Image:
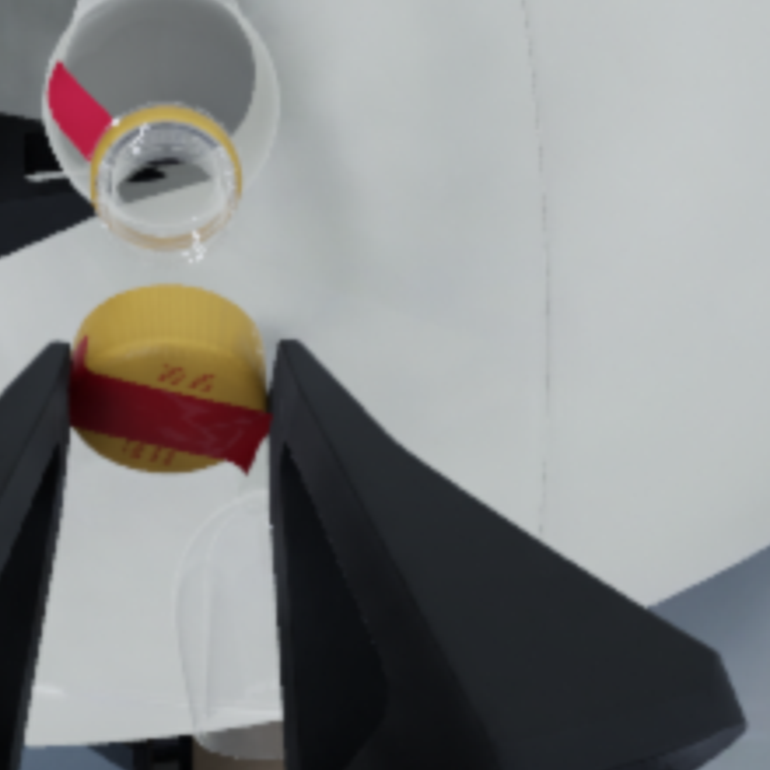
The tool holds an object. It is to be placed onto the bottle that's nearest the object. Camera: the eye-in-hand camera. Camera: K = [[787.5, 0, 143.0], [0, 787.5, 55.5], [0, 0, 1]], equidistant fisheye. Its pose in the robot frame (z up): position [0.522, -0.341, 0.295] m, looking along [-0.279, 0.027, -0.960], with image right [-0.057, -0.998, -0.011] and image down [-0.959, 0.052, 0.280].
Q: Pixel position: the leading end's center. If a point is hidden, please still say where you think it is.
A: (168, 357)

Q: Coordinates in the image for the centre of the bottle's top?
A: (167, 212)

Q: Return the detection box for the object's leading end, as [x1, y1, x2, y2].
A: [72, 284, 263, 420]

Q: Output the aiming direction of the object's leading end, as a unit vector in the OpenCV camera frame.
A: [0.04, -0.37, 0.93]

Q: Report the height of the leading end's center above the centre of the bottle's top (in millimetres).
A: 33.3 mm

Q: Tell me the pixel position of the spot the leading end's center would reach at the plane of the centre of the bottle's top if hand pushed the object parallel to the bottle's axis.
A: (165, 251)

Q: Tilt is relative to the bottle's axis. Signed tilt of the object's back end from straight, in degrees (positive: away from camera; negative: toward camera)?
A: +5°

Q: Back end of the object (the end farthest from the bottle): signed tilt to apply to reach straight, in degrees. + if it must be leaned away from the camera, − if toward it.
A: -5°

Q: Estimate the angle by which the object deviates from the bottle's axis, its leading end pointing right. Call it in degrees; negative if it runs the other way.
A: 2

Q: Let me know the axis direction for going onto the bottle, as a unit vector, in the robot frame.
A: [0.00, 0.00, -1.00]

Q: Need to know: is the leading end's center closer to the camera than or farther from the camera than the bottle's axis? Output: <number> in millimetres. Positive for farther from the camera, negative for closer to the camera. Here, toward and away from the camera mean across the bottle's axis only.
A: 8.4

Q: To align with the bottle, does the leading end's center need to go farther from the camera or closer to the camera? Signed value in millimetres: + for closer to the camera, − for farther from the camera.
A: 8.4

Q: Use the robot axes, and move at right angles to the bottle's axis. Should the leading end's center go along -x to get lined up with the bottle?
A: No

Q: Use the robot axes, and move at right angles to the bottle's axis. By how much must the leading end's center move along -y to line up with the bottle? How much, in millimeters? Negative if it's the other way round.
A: 0.8

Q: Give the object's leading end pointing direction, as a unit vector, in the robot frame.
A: [0.09, -0.03, -0.99]
